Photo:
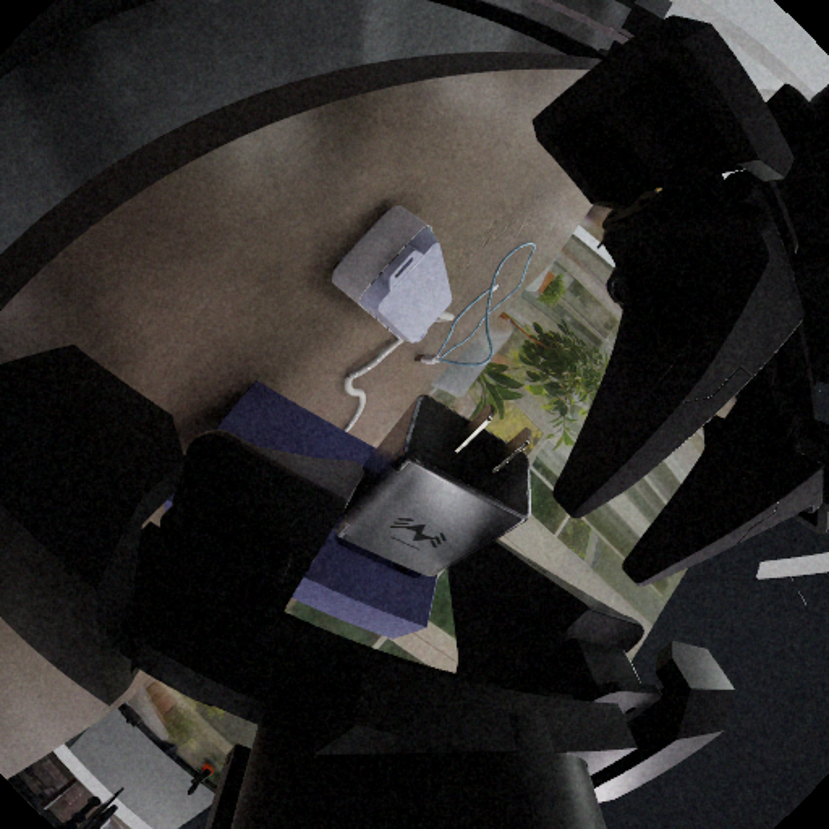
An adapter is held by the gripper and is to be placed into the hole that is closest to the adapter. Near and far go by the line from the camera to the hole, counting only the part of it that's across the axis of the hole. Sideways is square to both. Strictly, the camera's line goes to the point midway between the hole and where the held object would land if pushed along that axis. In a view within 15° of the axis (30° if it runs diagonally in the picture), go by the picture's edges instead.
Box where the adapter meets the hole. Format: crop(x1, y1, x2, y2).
crop(250, 270, 620, 640)
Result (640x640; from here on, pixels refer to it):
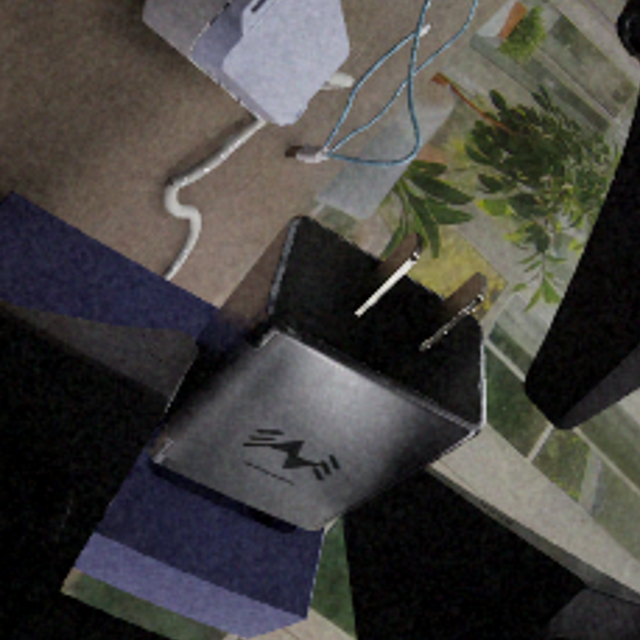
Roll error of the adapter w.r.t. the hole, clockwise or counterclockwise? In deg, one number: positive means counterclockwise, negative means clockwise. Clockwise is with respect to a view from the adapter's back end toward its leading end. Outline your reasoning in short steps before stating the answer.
Across its leading end, its midline runs from [160, 403] to [328, 484]
Matched to the hole, that would run from [160, 402] to [328, 485]
So it's rolled about 1° counterclockwise
Answer: 1
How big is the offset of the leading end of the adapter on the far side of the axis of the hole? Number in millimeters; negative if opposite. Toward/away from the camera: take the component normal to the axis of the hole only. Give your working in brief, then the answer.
Leading end at [247, 446], hole at [234, 460]
Gap along the axis ≈ 27.7 mm
Pushed straight in, it lands at [198, 489]
Its miss has a component of 45.5 px to the near side
Scale that way ≈ 3.24 px/mm
Offset = 45.5 / 3.24 = 14.0 mm
Answer: -14.0
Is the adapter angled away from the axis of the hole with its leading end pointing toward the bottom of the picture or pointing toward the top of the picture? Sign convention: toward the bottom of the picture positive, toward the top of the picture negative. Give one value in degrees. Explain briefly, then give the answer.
Leading end at [247, 446]
50 mm back along its center line: [383, 326]
If it were straight, that would be at [381, 322]
The difference has a component of 4.3 px toward the bottom of the picture
At about 6.07 px/mm, that's 4.3 / 6.07 = 0.7 mm
Its back end leans asin(0.7 / 50) = 1° that way, so its leading end points toward the top of the picture
Answer: -1
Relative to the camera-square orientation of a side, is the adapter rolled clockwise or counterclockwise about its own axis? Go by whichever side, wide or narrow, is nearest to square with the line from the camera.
counterclockwise
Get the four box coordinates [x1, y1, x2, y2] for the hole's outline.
[142, 382, 313, 538]
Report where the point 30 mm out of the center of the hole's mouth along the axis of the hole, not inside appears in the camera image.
[289, 411]
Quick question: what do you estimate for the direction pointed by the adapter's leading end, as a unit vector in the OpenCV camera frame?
[-0.49, 0.60, 0.63]
